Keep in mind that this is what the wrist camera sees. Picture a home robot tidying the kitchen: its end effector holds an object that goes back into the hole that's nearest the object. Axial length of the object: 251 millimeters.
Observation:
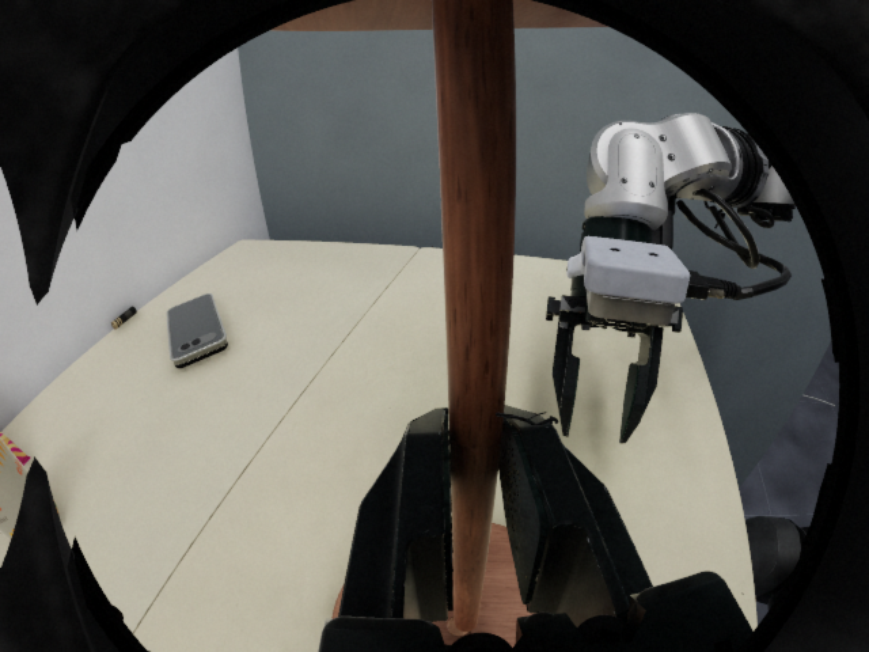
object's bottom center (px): (465, 621)
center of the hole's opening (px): (459, 625)
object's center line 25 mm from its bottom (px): (466, 608)
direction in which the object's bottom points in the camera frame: [0.05, 0.85, 0.52]
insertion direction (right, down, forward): [0.05, 0.83, 0.56]
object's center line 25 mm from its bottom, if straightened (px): (466, 610)
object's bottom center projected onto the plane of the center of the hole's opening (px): (465, 628)
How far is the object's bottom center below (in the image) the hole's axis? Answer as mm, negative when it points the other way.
1.9
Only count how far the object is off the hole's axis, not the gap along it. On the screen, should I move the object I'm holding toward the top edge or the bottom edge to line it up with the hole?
top
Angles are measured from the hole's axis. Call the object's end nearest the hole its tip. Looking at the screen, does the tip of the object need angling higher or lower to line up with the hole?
Higher
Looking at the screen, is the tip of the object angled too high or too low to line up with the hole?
Too low
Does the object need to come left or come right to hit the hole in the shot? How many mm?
Left, 3.4 mm
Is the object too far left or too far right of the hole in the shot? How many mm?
Right, 3.4 mm
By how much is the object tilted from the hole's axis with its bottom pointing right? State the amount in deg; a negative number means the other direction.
0
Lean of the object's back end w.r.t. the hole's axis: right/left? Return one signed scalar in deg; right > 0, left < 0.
0
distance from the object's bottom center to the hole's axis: 3.9 mm
